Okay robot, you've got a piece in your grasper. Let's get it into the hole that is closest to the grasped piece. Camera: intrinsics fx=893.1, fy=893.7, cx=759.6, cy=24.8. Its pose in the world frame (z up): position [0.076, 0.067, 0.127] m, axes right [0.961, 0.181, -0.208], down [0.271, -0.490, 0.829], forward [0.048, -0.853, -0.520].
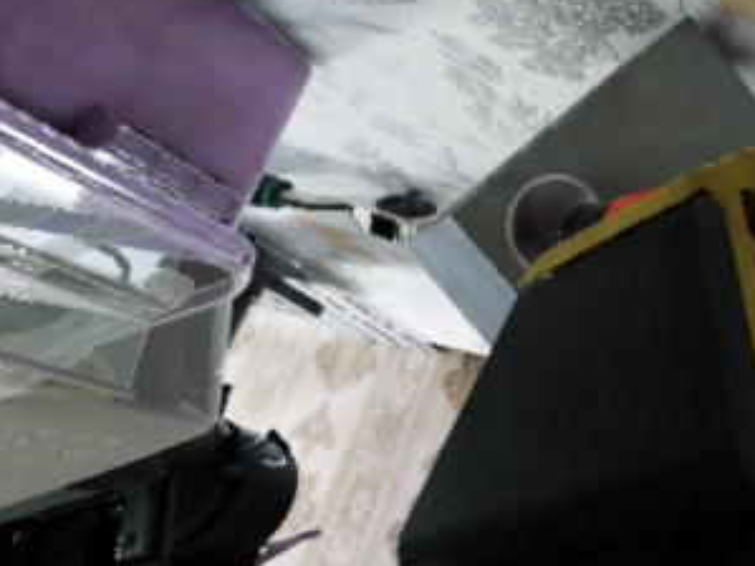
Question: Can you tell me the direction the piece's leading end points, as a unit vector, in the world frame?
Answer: [-0.48, -0.88, 0.03]
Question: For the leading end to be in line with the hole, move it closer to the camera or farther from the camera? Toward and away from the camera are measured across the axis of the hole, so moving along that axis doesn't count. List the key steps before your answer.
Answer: Leading end at (587, 239), hole at (557, 226)
Gap along the axis ≈ 9.7 mm
Pushed straight in, it lands at (571, 246)
Its miss has a component of 5.1 px farther from the camera
Scale that way ≈ 4.17 px/mm
Offset = 5.1 / 4.17 = 1.2 mm
=> Closer
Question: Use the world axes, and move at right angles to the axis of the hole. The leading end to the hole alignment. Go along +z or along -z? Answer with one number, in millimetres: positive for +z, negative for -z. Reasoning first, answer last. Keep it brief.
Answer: Move down in the image ≈ -5.5 mm, along [0.62, -0.26, 0.74]
Move farther from the camera ≈ -1.2 mm, along [0.68, -0.29, -0.67]
z: -5.5 × 0.74 + -1.2 × -0.67 = -3.3 mm
=> -3.3
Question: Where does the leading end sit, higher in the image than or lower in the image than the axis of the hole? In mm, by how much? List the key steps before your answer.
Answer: Leading end at (587, 239), hole at (557, 226)
Gap along the axis ≈ 9.7 mm
Pushed straight in, it lands at (571, 246)
Its miss has a component of 24.0 px down in the image
Scale that way ≈ 4.4 px/mm
Offset = 24.0 / 4.4 = 5.5 mm
=> Lower, 5.5 mm
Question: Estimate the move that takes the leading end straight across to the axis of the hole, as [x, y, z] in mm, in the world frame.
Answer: [-4.2, 1.8, -3.2]
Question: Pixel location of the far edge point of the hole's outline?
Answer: (598, 209)
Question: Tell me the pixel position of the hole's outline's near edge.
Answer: (514, 244)
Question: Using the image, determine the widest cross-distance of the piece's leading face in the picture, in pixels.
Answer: 73 px
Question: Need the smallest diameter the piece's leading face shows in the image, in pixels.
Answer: 63 px
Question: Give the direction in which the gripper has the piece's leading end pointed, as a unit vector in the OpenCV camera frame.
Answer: [-0.62, 0.32, 0.71]
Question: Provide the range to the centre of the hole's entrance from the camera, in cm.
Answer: 21.5 cm
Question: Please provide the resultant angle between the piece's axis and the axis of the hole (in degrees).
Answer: 6 degrees
